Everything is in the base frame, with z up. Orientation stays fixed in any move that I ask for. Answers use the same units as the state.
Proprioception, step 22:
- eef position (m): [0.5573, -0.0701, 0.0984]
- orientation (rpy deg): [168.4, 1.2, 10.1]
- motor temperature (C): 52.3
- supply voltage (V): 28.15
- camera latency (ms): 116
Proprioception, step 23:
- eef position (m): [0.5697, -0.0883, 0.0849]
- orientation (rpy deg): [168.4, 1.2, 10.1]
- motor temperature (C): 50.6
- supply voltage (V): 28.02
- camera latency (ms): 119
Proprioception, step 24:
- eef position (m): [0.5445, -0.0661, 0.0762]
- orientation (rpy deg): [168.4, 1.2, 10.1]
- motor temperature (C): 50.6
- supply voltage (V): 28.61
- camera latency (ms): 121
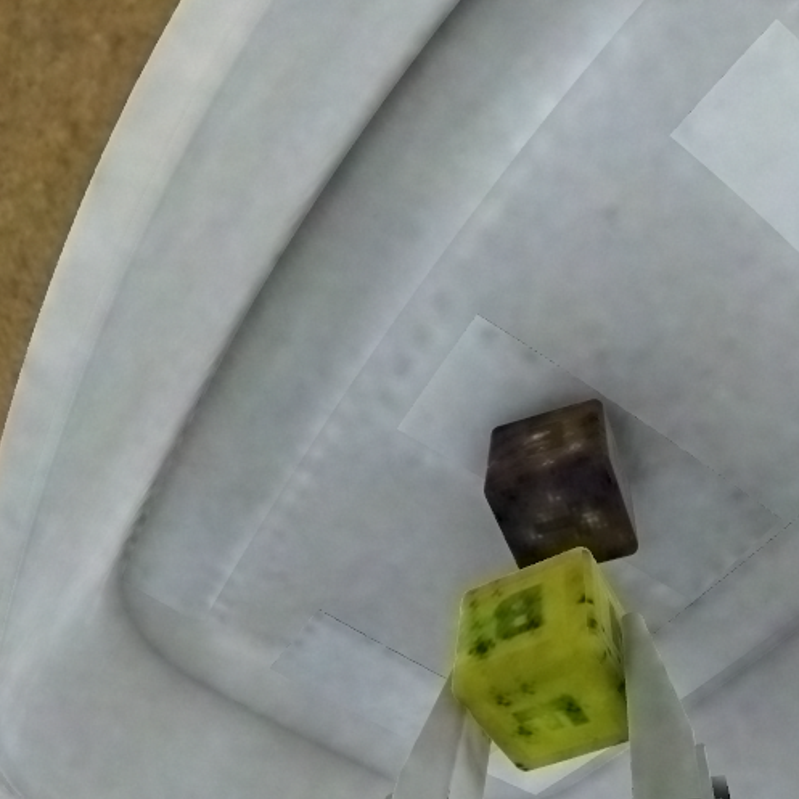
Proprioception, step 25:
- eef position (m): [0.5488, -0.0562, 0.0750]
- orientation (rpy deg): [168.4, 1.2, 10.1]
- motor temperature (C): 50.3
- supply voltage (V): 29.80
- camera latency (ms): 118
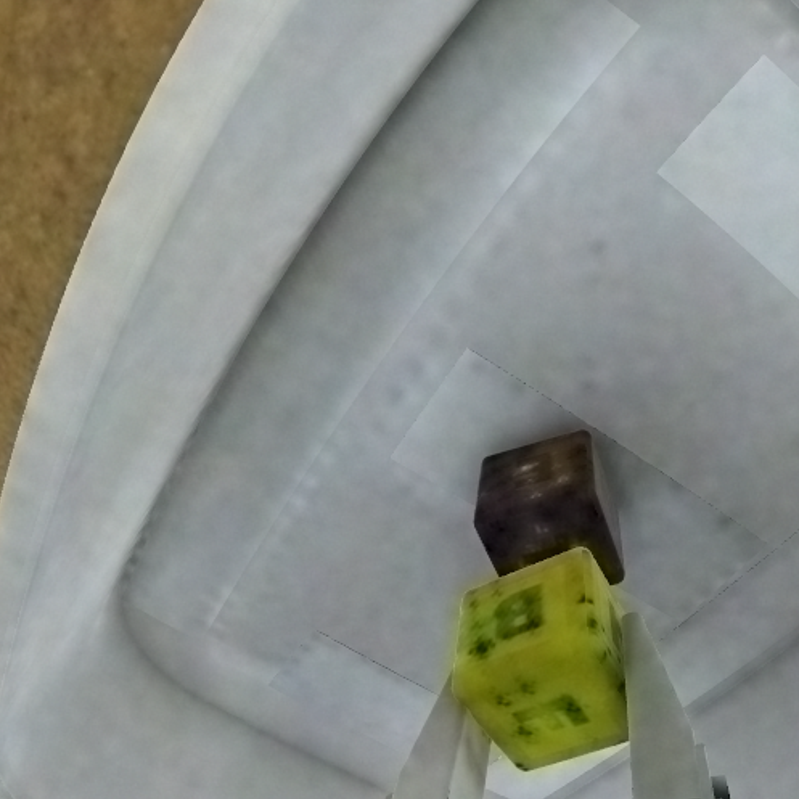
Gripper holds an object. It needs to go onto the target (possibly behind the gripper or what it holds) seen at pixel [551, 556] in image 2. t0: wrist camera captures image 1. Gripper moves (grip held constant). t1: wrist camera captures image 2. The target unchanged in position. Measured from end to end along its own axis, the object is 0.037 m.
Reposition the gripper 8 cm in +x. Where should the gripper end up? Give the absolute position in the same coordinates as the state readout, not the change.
[0.6288, -0.0562, 0.0750]
